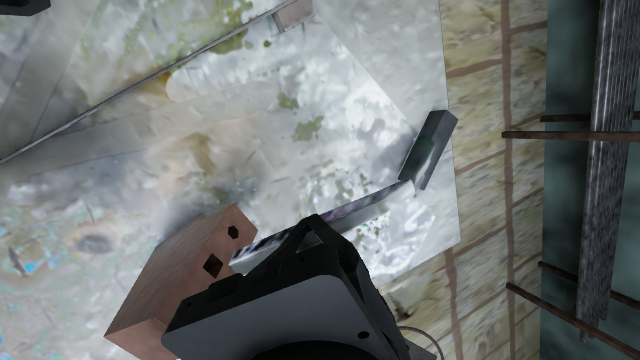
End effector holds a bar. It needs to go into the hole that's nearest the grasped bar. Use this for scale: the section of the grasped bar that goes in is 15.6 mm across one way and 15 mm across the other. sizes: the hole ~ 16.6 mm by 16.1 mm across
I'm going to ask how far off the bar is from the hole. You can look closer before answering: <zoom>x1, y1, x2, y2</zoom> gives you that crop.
<zoom>160, 210, 300, 350</zoom>
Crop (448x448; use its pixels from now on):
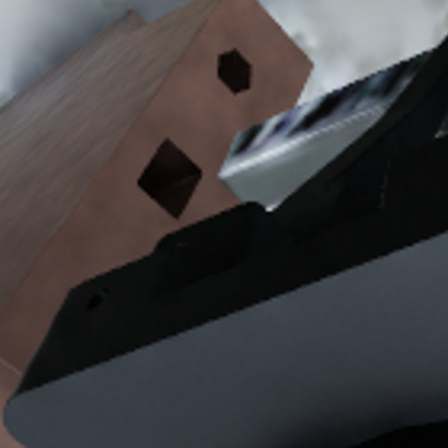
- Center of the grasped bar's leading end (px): (243, 173)
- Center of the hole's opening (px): (171, 177)
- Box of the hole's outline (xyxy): [135, 136, 204, 221]
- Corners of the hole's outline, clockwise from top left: (165, 136), (204, 172), (177, 221), (135, 183)
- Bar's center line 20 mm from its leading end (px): (310, 144)
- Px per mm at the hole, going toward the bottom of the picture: 3.7
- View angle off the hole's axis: 42.8 degrees
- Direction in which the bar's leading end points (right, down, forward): [-0.89, 0.42, 0.19]
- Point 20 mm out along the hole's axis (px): (224, 154)
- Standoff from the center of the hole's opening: 32.2 mm
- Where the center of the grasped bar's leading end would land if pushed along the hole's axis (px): (151, 212)
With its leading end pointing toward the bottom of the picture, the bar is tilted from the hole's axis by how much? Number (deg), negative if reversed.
0.0
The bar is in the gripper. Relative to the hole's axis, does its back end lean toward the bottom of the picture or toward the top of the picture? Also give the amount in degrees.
0.0 degrees
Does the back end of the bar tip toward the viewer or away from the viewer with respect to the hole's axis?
Away
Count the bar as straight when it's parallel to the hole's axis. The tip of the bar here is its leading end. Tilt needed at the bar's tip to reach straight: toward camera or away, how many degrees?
Away, 7.9°
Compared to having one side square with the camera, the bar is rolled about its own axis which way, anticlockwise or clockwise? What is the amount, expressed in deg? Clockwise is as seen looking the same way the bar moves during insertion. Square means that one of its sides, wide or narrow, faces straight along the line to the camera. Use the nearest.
34.2 degrees anticlockwise
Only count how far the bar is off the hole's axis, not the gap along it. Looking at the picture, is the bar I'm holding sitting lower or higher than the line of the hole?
lower
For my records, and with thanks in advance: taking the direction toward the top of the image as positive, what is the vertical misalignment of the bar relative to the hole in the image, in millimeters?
-6.2 mm
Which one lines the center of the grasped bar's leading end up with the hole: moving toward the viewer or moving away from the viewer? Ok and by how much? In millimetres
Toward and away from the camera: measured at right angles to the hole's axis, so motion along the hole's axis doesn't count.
9.2 mm away
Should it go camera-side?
No.
